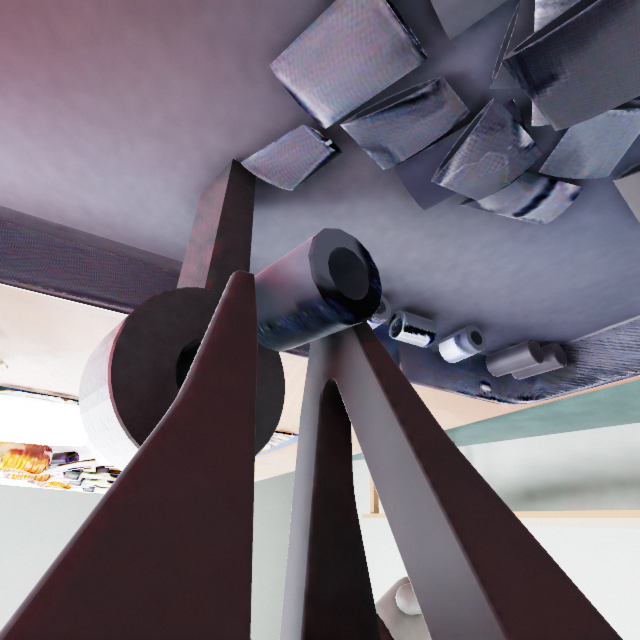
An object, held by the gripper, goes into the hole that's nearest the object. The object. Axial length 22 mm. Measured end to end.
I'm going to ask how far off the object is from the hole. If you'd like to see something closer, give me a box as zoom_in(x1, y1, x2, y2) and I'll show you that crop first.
zoom_in(10, 130, 350, 470)
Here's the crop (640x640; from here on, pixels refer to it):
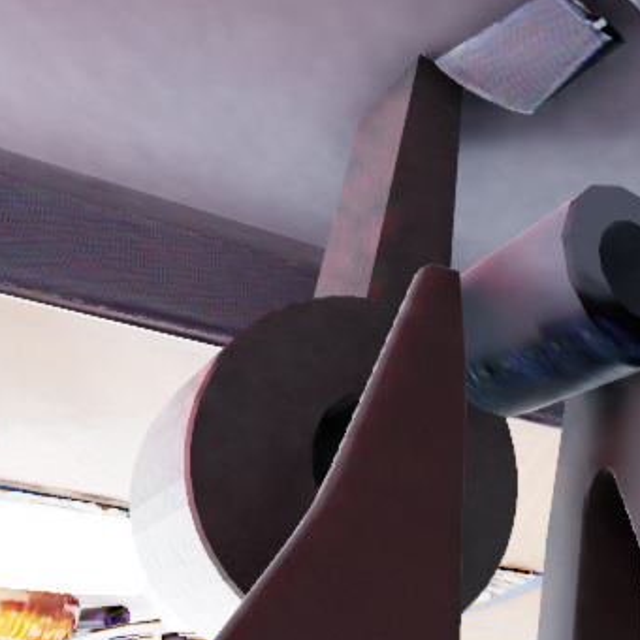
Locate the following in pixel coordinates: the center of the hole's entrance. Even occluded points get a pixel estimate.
(380, 460)
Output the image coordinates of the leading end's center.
(496, 343)
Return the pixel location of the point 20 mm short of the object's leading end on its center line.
(623, 274)
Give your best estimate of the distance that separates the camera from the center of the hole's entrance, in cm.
10.3 cm
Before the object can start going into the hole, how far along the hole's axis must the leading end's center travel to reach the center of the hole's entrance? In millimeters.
31.1 mm
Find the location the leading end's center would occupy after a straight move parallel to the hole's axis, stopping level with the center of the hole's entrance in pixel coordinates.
(356, 421)
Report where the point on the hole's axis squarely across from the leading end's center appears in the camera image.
(524, 393)
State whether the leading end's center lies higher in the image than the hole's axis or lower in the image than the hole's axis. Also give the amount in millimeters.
higher, 6.1 mm
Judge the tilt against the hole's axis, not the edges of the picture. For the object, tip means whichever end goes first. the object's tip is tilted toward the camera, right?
no
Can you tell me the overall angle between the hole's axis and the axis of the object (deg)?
5°
